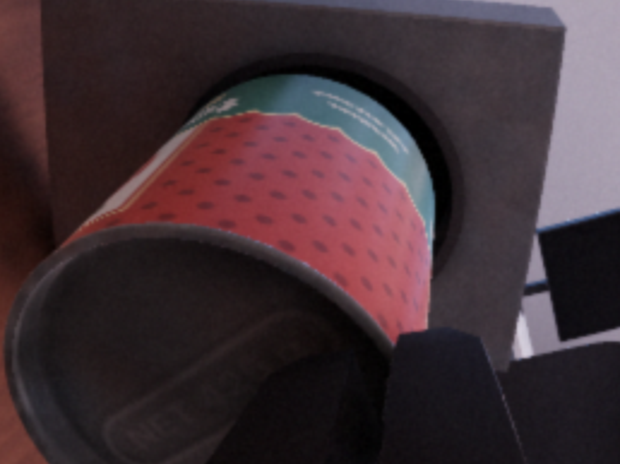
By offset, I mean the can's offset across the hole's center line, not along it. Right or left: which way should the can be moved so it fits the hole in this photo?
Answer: right
